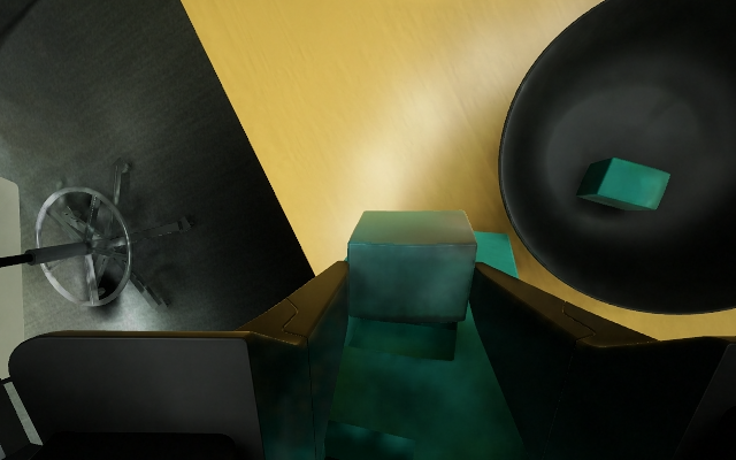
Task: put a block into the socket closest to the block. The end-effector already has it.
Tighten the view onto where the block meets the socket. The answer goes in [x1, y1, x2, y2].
[220, 150, 530, 460]
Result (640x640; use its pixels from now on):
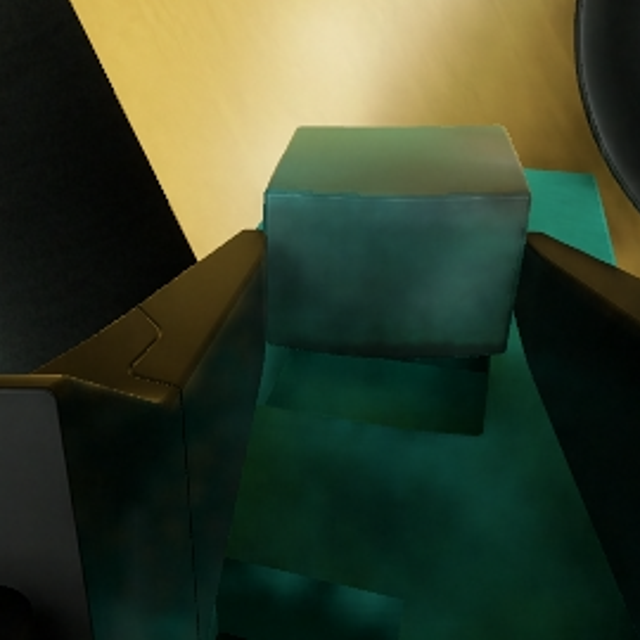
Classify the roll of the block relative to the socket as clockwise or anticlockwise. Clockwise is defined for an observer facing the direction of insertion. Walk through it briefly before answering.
Across its leading end, its midline runs from [282, 298] to [495, 311]
Matched to the socket, that would run from [285, 290] to [496, 320]
So it's rolled about 9° anticlockwise
Final answer: Anticlockwise
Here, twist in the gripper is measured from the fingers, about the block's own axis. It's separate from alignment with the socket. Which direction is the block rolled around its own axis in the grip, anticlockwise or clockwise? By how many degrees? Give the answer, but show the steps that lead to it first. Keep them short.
Across its leading end, its midline runs from [282, 298] to [495, 311]
Square in the fingers, that would run from [281, 305] to [493, 304]
So it's rolled about 6° clockwise
Final answer: Clockwise, 6 degrees
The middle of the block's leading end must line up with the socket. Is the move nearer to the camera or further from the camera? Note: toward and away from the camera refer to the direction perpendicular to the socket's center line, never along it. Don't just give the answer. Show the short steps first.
Leading end at [386, 304], socket at [370, 351]
Gap along the axis ≈ 14.5 mm
Pushed straight in, it lands at [385, 368]
Its miss has a component of 16.4 px nearer to the camera
Scale that way ≈ 3.31 px/mm
Offset = 16.4 / 3.31 = 5.0 mm
Final answer: Further
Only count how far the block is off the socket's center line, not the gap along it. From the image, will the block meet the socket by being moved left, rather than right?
Yes
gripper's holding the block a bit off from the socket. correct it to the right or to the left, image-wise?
to the left
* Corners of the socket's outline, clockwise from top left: [288, 284], [493, 311], [486, 445], [226, 399]
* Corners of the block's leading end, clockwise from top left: [293, 254], [484, 264], [508, 370], [267, 354]
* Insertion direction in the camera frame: [0.03, 0.92, 0.39]
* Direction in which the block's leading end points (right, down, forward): [0.01, 0.92, 0.39]
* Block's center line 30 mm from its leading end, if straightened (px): [389, 154]
